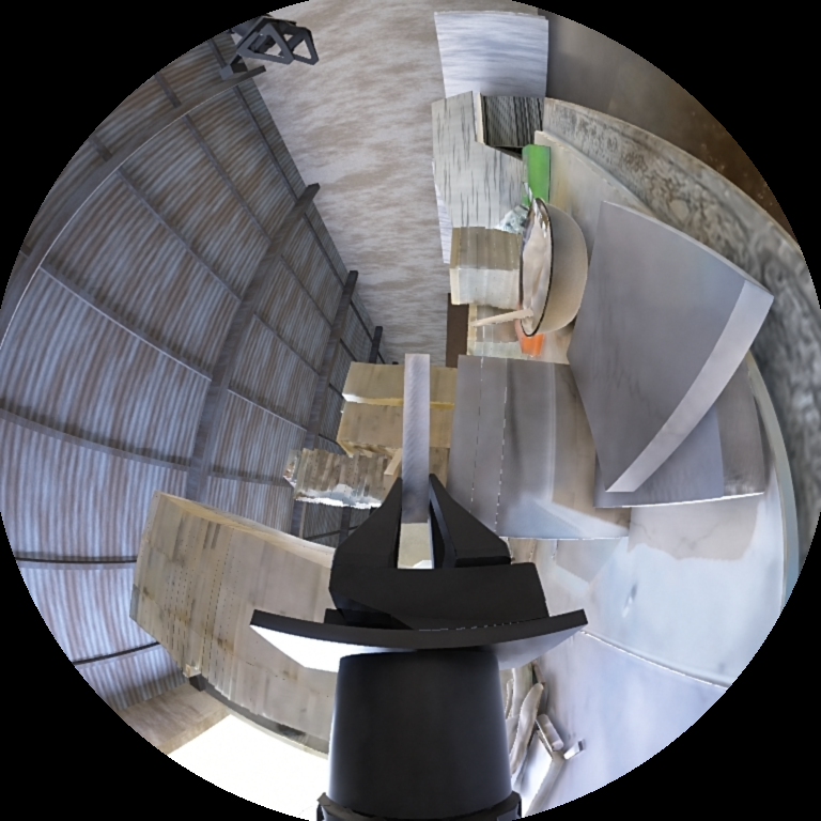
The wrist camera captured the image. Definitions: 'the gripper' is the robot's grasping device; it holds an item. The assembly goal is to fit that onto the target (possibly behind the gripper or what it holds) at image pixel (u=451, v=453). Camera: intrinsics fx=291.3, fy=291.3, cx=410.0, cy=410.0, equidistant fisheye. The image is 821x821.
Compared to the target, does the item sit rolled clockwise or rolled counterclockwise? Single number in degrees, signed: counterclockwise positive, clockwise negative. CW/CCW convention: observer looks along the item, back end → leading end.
-3

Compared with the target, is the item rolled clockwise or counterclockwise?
Clockwise

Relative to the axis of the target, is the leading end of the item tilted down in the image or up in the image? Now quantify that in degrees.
Up, 5°

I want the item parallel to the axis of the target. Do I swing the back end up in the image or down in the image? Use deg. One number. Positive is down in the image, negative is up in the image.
-5

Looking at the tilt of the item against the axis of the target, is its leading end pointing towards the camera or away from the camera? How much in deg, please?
Away, 11°

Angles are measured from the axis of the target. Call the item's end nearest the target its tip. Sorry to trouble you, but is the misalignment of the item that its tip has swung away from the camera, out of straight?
Yes

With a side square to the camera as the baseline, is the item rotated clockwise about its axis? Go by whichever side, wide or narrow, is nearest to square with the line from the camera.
No
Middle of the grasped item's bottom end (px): [423, 444]
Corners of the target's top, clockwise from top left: [458, 353], [458, 408], [445, 520], [439, 533]
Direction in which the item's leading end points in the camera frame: [1.00, 0.03, 0.02]
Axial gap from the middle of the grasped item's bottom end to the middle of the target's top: 21.4 mm
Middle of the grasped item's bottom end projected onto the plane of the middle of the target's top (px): [452, 447]
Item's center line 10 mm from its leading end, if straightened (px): [409, 442]
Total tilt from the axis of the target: 12°
